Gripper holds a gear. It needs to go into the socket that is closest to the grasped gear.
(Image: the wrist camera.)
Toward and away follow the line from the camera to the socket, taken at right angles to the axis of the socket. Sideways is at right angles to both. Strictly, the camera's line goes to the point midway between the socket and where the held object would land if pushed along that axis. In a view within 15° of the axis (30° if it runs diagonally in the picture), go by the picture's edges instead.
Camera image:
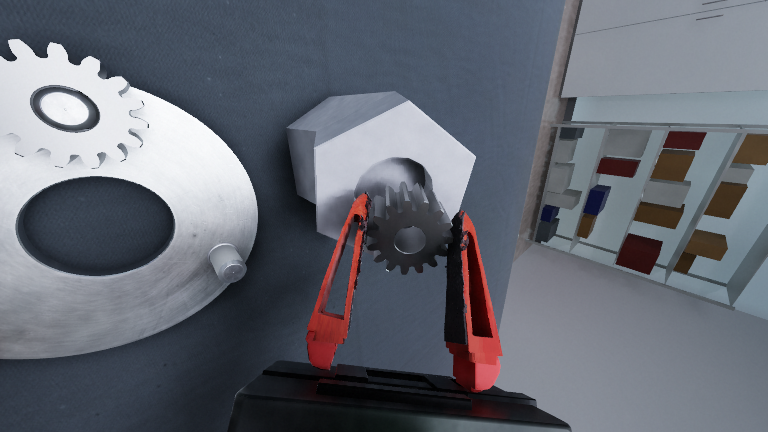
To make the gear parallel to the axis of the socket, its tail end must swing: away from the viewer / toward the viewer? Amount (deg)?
10 degrees away

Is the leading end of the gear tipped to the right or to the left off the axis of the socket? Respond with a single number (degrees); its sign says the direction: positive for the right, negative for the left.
+6

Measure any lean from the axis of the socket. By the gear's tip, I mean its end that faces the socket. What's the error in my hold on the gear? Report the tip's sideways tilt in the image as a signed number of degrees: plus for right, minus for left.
6°

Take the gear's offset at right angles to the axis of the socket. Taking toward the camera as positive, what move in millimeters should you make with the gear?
13 mm

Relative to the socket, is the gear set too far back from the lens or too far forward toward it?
Too far back from the lens, 13 mm.

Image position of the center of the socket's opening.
(394, 195)

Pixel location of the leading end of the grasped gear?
(405, 216)

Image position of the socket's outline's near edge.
(378, 161)

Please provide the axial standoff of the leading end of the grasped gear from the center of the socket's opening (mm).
5

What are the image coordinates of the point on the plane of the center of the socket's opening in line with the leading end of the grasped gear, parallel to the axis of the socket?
(403, 212)

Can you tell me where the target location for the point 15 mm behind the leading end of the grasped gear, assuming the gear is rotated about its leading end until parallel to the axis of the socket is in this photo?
(412, 232)
